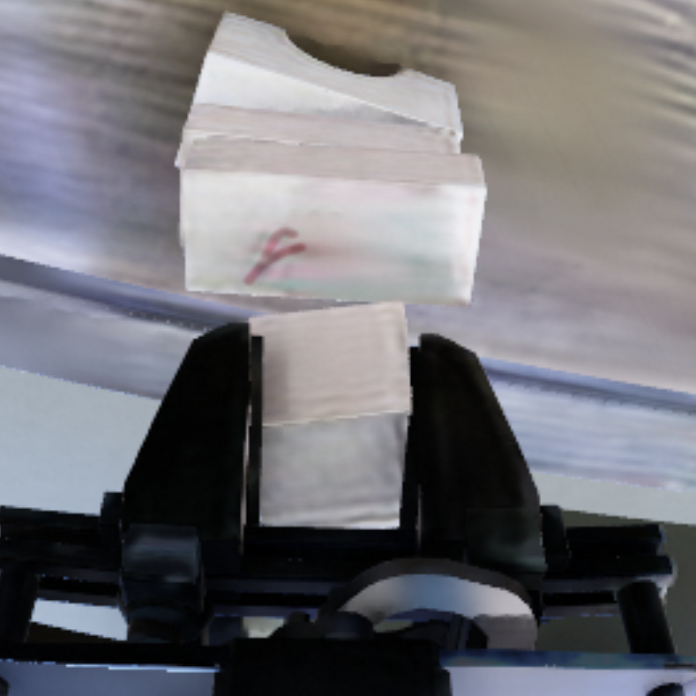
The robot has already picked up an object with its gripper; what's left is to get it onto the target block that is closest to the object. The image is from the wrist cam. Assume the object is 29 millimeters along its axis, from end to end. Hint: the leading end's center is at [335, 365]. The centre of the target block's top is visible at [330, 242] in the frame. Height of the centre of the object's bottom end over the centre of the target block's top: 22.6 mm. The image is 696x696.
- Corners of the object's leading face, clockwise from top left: [246, 315], [402, 298], [418, 410], [274, 426]
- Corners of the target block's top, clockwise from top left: [180, 170], [487, 188], [469, 309], [185, 292]
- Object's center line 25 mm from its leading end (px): [334, 462]
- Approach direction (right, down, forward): [0.02, -0.49, 0.87]
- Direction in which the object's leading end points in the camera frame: [-0.01, -0.51, 0.86]
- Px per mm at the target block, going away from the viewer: 4.2
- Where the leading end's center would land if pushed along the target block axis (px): [338, 296]
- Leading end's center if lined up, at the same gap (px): [325, 309]
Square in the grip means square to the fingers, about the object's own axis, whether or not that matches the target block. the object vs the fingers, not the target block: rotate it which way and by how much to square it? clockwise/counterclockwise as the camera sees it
clockwise, 11°
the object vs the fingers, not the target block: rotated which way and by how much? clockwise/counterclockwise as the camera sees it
counterclockwise, 11°
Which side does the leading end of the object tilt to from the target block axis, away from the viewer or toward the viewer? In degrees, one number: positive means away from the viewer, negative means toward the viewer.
-1
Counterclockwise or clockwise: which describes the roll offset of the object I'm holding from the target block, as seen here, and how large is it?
Counterclockwise, 11°.
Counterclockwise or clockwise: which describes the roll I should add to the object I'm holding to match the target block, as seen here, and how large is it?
Clockwise, 11°.
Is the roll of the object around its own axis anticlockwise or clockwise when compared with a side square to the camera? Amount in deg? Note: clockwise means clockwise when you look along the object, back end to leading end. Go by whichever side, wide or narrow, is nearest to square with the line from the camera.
Anticlockwise, 9°
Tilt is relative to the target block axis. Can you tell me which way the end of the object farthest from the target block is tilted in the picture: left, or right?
Right
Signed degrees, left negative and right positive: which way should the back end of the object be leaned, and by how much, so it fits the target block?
-2°
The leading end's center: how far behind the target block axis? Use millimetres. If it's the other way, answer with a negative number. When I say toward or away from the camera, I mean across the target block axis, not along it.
13.0
